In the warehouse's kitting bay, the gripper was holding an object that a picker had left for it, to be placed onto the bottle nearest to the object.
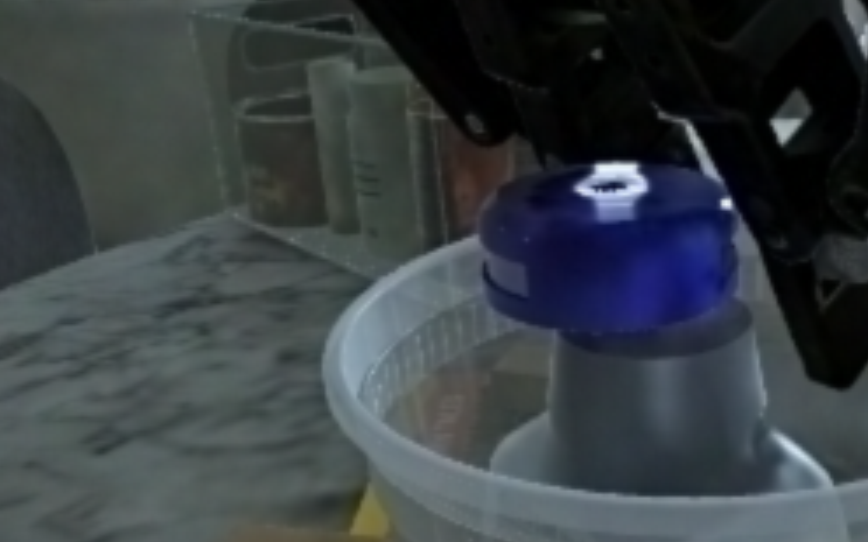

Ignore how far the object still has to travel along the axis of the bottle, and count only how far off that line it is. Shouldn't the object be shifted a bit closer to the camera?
Yes

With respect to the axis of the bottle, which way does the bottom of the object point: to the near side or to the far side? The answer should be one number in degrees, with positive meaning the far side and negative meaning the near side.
-1
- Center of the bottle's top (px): [652, 316]
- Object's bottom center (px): [610, 283]
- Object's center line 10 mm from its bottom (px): [607, 223]
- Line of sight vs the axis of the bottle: 67 deg
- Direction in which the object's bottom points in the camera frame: [0.04, 0.94, 0.33]
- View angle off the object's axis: 70 deg
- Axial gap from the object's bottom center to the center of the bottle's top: 3 mm
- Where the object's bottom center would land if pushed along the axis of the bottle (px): [611, 303]
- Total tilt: 1 deg
